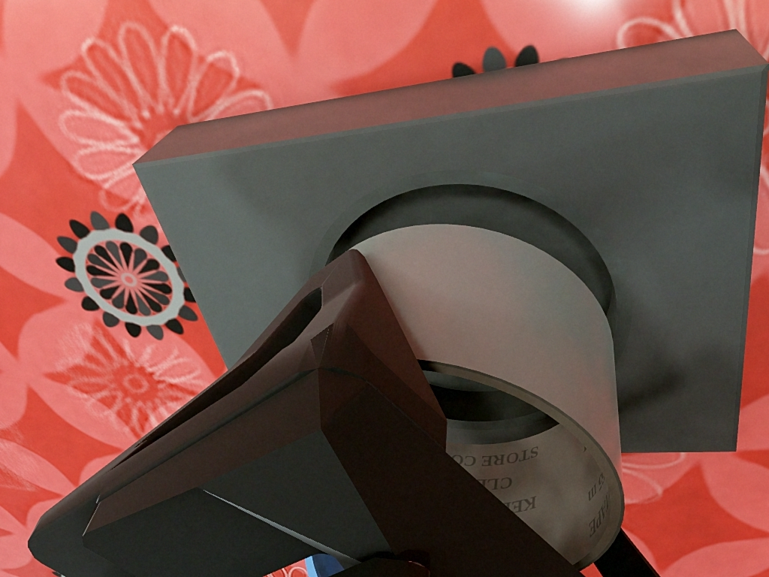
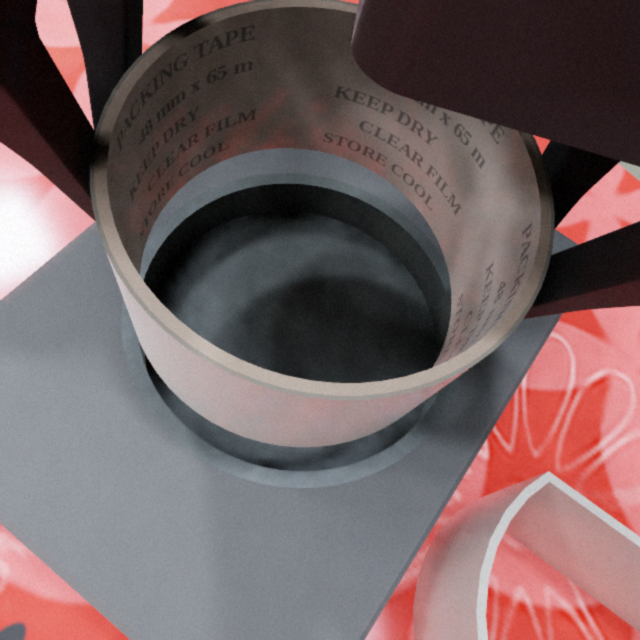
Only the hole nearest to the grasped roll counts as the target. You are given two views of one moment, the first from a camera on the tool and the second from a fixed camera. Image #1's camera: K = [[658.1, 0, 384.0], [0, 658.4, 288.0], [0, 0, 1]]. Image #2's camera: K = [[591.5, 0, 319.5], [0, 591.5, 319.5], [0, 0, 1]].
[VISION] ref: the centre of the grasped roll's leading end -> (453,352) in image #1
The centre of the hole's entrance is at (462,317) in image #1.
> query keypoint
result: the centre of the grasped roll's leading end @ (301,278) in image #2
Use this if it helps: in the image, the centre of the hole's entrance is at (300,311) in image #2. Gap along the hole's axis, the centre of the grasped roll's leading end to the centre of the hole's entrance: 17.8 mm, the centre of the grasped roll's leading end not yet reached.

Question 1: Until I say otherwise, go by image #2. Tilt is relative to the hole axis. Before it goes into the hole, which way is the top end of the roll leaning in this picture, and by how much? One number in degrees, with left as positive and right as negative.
-1.9°
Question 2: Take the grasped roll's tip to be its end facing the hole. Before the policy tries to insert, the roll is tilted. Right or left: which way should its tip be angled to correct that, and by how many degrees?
Right, 1.9 degrees
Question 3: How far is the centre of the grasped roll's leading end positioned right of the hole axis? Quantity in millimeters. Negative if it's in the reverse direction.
-1.7
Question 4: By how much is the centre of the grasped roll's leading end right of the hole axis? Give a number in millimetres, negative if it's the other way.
-1.7
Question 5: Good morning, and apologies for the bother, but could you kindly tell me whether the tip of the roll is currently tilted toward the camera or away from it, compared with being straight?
Away
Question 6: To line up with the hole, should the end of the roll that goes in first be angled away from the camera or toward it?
toward
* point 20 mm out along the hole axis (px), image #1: (455,362)
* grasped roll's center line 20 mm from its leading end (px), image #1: (442,407)
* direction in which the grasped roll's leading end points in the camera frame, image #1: [0.21, -0.62, 0.76]
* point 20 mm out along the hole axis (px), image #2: (309,276)
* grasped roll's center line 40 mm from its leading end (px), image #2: (330,187)
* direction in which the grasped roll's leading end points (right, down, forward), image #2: [-0.16, 0.36, 0.92]
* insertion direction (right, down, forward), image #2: [-0.14, 0.42, 0.90]
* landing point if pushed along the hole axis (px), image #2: (294,309)
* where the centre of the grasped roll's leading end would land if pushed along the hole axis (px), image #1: (459,313)
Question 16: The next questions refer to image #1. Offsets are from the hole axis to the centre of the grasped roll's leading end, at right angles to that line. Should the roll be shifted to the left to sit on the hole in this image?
No
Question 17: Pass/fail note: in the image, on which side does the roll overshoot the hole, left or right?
Left
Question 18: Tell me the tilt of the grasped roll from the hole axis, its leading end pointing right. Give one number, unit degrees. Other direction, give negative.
1.4
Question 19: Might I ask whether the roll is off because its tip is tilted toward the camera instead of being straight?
Yes
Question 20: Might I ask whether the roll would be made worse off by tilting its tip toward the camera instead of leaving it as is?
Yes
